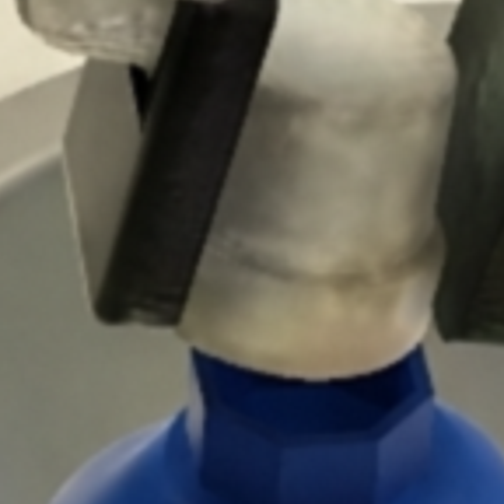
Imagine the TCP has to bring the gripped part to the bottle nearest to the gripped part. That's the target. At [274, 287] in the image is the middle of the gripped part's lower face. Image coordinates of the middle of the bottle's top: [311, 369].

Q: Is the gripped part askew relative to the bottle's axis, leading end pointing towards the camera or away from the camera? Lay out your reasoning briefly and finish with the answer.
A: If it were straight, the gripped part would be seen about 52° from end-on
It's seen about 56° from end-on
Its top leans 56 - 52 = 4° away from the camera, so its leading end points towards the camera
=> towards
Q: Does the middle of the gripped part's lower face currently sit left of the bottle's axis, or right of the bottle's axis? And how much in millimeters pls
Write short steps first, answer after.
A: Leading end at [274, 287], bottle at [311, 369]
Gap along the axis ≈ 8.1 mm
Pushed straight on, it lands at [271, 367]
Its miss has a component of 40.0 px left
Scale that way ≈ 12.59 px/mm
Offset = 40.0 / 12.59 = 3.2 mm
=> left, 3.2 mm
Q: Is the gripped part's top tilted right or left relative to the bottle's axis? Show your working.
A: Leading end at [274, 287]
20 mm back along its center line: [331, 82]
If it were straight, that would be at [282, 84]
The difference has a component of 48.8 px right
At about 12.89 px/mm, that's 48.8 / 12.89 = 3.8 mm
Its top leans asin(3.8 / 20) = 11° that way, so its leading end points left
=> right
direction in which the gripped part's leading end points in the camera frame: [-0.23, 0.81, 0.53]
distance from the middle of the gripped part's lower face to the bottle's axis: 3.2 mm
